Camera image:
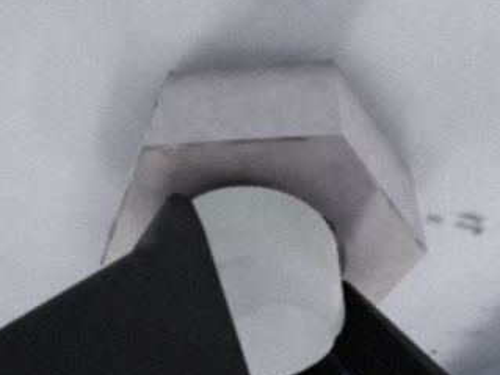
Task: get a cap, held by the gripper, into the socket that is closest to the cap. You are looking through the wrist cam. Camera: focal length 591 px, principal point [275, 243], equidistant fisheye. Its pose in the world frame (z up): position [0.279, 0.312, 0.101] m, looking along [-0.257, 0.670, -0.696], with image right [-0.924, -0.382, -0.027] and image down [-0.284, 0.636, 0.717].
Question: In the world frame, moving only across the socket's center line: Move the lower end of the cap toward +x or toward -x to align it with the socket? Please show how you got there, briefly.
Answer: Move to the right ≈ 2.0 mm, along [-0.95, -0.31, 0.00]
Move away from the viewer ≈ 5.7 mm, along [-0.31, 0.95, 0.00]
x: 2.0 × -0.95 + 5.7 × -0.31 = -3.7 mm
Answer: -x

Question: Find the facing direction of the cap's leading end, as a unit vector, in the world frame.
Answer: [-0.02, 0.09, -1.00]

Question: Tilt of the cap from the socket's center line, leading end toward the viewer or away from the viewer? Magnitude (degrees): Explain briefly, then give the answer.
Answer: If it were straight, the cap would be seen about 48° from end-on
It's seen about 42° from end-on
Its rear end leans 48 - 42 = 6° toward the viewer, so its leading end points away from the viewer
Answer: 6° away

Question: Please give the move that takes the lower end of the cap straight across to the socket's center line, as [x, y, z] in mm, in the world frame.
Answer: [-3.6, 4.8, 0.0]

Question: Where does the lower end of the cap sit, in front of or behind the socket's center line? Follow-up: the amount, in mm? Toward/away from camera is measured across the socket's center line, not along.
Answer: 5.7 mm in front

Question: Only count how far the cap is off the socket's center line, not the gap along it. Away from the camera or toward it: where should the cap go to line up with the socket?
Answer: Away from it

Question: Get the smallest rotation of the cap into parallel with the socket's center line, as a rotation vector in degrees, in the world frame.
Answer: [-5, -1, 0]
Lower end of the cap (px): [248, 259]
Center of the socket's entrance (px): [258, 261]
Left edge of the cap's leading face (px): [159, 253]
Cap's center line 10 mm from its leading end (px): [245, 300]
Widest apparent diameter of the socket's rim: 175 px
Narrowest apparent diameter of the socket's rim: 119 px
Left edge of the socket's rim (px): [171, 254]
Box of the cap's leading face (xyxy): [160, 186, 337, 318]
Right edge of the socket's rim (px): [345, 267]
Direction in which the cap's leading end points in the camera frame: [0.01, -0.65, 0.76]

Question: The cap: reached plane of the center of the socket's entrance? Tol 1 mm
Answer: No
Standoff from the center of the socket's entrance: 4.8 mm
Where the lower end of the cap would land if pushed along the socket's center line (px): [249, 239]
